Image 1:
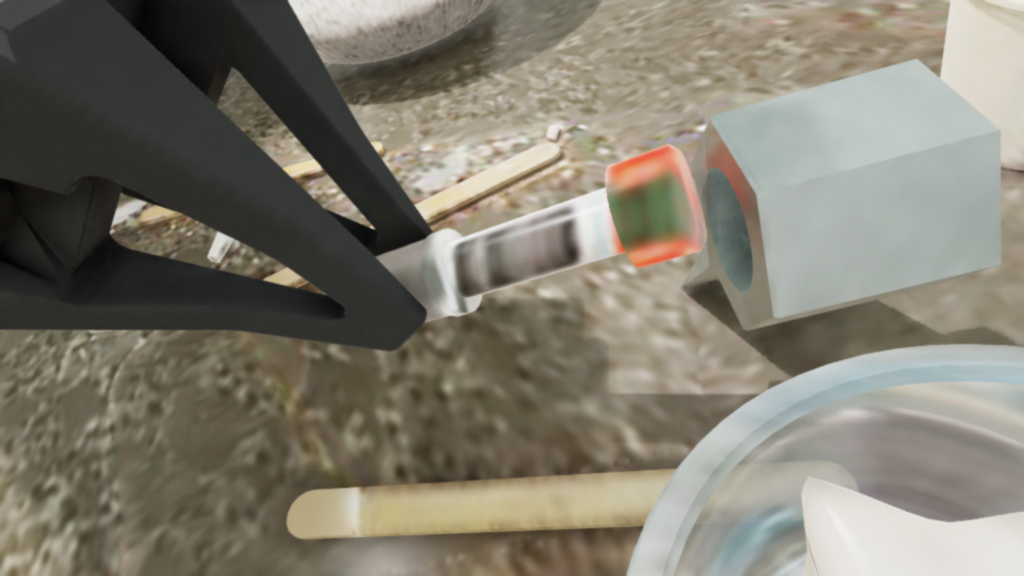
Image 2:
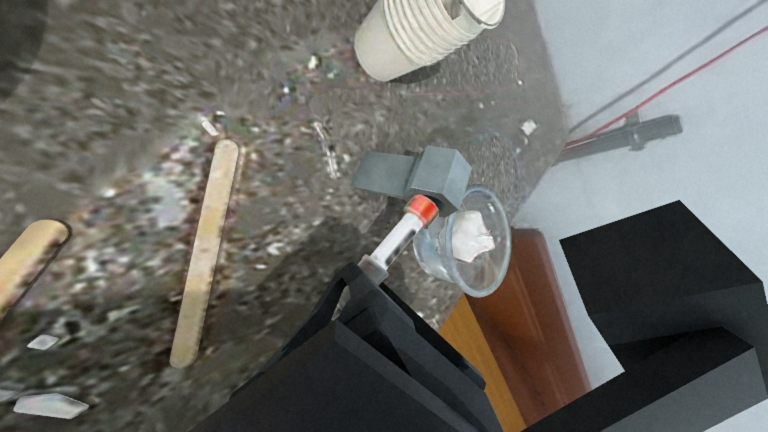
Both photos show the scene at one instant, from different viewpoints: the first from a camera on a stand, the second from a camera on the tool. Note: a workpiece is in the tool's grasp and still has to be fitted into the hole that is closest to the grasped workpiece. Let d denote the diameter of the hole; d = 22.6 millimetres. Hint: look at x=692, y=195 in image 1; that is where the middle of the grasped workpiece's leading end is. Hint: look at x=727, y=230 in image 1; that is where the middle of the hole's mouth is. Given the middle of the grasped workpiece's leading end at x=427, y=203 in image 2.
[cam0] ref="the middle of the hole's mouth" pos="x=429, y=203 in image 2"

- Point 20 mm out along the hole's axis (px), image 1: x=616, y=258
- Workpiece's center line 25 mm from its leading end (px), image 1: x=565, y=236
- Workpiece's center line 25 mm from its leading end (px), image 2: x=403, y=233
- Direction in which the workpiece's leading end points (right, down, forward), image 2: [0.64, -0.73, 0.23]
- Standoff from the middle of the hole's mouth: 4.1 mm
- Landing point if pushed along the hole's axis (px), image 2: x=429, y=198
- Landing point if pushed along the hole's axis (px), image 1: x=715, y=189
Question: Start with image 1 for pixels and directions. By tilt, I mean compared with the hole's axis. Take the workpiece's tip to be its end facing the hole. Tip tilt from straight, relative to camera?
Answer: 19.3° toward the camera.
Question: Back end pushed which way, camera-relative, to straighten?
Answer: Toward the camera.
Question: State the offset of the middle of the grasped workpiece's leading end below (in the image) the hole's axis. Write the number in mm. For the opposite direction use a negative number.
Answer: -7.6
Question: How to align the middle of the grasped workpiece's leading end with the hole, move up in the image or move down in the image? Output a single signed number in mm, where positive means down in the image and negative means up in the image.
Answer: 7.6
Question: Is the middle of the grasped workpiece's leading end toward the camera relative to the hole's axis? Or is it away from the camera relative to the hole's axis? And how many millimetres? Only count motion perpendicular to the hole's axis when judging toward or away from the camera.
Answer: Away, 0.8 mm
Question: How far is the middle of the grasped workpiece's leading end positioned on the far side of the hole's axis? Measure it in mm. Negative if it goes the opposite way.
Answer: 0.8
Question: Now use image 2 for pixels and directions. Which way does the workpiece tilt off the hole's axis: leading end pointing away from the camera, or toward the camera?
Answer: Toward
